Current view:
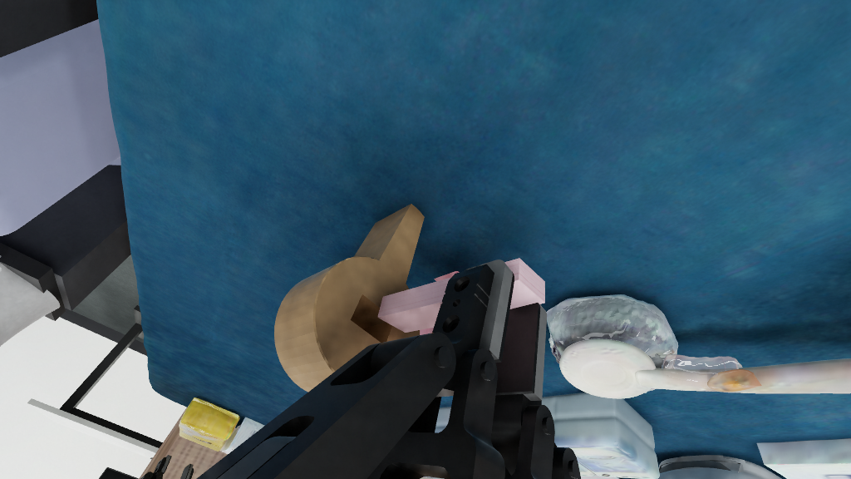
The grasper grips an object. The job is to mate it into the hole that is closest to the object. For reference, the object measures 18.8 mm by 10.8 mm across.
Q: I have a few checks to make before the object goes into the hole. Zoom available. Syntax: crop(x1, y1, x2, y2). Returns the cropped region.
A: crop(320, 260, 450, 390)
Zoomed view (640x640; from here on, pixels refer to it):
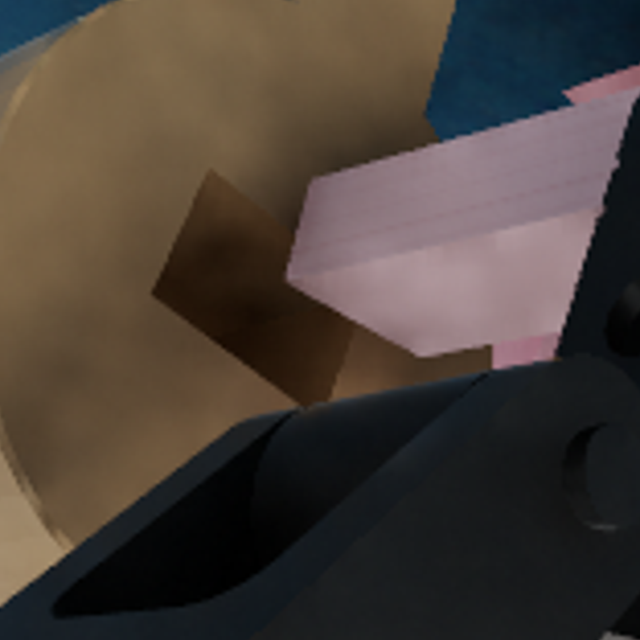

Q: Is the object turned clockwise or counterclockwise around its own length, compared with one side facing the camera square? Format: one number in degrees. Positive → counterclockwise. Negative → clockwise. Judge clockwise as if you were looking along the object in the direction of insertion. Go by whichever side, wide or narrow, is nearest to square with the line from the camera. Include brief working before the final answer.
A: Across its leading end, its midline runs from (354, 320) to (377, 220)
Square to the camera, that would run from (377, 323) to (354, 215)
So it's rolled about 33° clockwise
So: -33

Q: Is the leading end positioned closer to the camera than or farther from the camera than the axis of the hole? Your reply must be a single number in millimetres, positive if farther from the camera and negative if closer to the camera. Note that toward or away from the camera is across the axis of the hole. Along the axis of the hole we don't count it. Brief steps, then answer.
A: Leading end at (366, 269), hole at (265, 294)
Gap along the axis ≈ 2.8 mm
Pushed straight in, it lands at (347, 274)
Its miss has a component of 84.8 px farther from the camera
Scale that way ≈ 7.7 px/mm
Offset = 84.8 / 7.7 = 11.0 mm
So: 11.0

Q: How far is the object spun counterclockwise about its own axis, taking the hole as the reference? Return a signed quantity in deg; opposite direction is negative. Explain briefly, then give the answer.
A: Across its leading end, its midline runs from (354, 320) to (377, 220)
Matched to the hole, that would run from (347, 316) to (383, 224)
So it's rolled about 9° counterclockwise
So: 9
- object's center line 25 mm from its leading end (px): (551, 226)
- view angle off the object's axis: 44°
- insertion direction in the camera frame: [-0.72, 0.32, 0.62]
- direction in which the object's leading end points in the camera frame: [-0.73, 0.28, 0.62]
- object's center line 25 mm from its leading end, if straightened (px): (548, 216)
